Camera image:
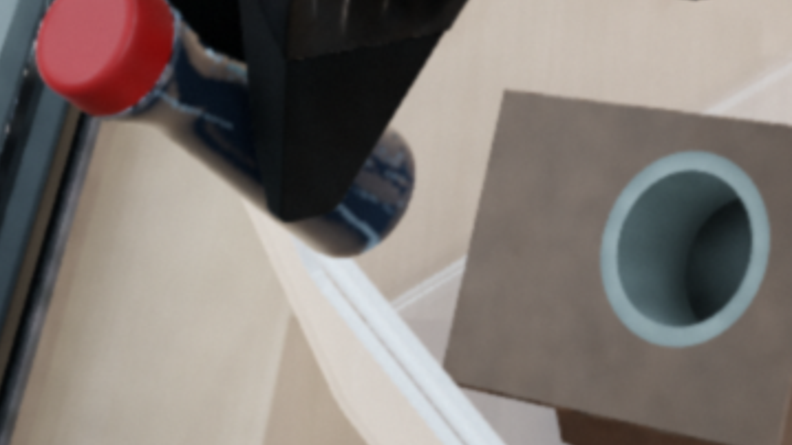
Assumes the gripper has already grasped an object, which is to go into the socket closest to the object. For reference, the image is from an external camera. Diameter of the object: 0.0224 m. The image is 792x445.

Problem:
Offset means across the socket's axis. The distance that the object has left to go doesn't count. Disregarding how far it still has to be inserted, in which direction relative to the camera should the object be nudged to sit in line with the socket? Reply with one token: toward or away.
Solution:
toward
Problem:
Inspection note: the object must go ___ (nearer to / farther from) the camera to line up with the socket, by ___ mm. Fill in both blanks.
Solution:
Nearer to, 14.8 mm
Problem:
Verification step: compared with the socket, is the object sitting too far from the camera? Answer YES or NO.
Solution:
YES
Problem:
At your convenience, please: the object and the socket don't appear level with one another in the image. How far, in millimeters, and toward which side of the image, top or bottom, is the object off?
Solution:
Toward the bottom, 6.8 mm
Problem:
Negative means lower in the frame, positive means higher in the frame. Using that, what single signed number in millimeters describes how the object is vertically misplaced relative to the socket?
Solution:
-6.8 mm
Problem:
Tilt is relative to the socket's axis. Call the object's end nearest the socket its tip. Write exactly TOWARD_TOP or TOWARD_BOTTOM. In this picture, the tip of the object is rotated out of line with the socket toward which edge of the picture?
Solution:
TOWARD_BOTTOM
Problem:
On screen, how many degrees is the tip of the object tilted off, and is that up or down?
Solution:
9°, down
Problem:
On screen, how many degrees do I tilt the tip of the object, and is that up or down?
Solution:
9°, up
